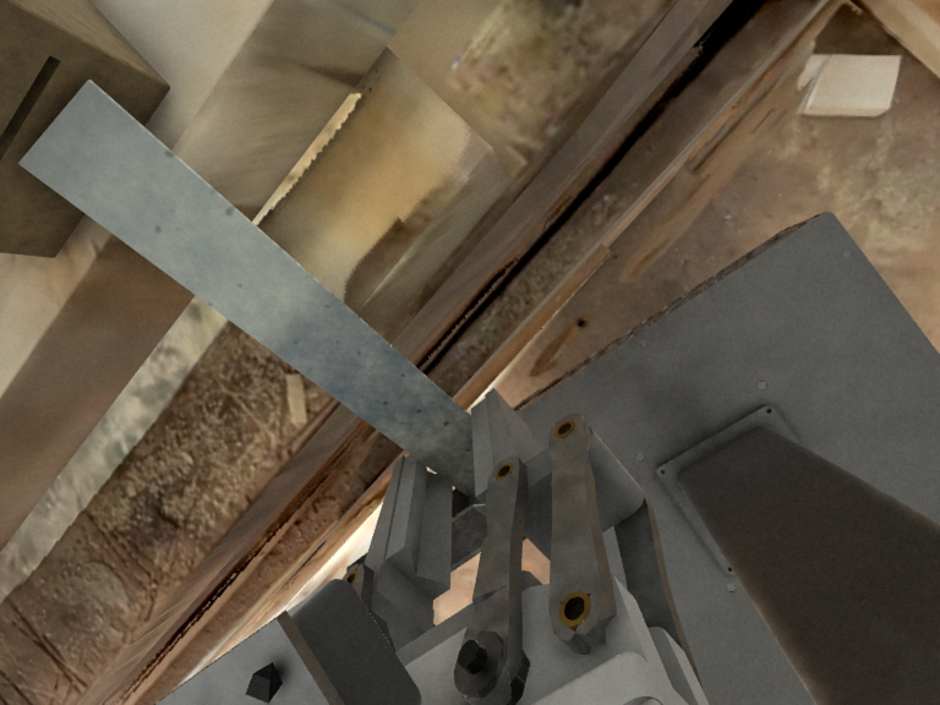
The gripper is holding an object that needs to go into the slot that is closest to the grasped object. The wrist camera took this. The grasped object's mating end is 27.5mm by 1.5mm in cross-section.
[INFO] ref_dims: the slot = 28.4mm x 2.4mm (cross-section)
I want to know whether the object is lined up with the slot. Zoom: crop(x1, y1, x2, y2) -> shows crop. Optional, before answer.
crop(0, 0, 490, 490)
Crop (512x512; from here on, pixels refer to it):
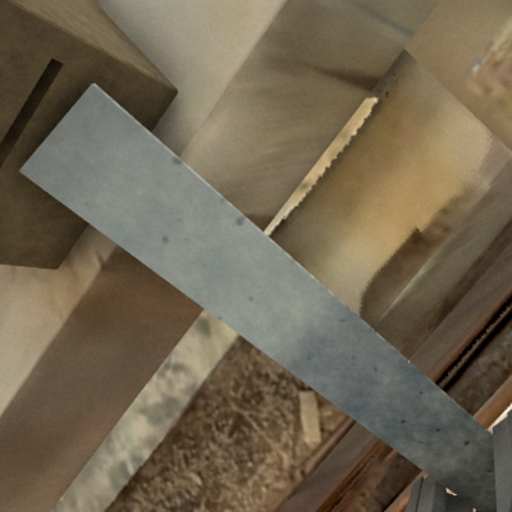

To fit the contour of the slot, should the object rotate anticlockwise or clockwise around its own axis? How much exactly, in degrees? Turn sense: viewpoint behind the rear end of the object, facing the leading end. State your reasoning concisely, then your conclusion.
Across its leading end, its midline runs from (20, 170) to (93, 83)
Matched to the slot, that would run from (20, 170) to (93, 83)
So it's rolled about 0°
Answer: 0°

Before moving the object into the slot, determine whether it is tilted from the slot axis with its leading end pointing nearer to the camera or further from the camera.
Nearer

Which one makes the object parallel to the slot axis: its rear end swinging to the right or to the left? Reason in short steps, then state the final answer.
Leading end at (56, 128)
50 mm back along its center line: (247, 282)
If it were straight, that would be at (196, 285)
The difference has a component of 46.4 px to the right
At about 4.3 px/mm, that's 46.4 / 4.3 = 10.8 mm
Its rear end leans asin(10.8 / 50) = 12° that way, so its leading end points to the left
Answer: Left

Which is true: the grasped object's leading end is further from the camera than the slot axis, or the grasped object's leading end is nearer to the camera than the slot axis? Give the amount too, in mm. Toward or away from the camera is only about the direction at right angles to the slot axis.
3.0 mm further

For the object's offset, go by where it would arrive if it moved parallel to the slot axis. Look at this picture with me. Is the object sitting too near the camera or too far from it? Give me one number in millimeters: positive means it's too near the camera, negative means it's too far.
-3.0 mm

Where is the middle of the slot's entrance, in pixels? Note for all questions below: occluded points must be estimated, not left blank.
(25, 114)

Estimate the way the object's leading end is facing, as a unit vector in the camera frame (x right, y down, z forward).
[-0.62, -0.61, -0.50]

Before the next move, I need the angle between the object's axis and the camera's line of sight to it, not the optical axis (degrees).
77

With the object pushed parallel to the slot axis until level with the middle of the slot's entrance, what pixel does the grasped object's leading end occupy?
(47, 118)
